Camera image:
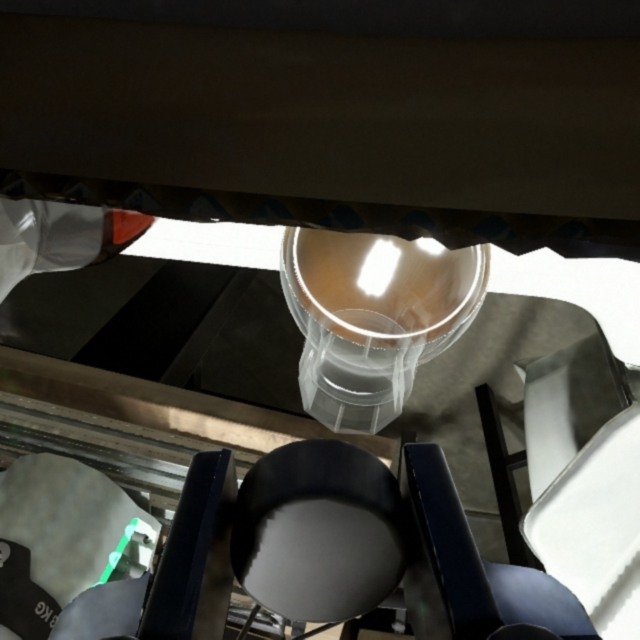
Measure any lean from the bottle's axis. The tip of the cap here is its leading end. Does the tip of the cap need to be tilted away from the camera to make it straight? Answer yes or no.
no
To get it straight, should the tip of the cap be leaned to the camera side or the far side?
Lean it 11° to the camera side.
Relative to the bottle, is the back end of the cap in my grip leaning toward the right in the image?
Yes
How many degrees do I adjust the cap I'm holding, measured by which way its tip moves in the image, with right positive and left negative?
10°
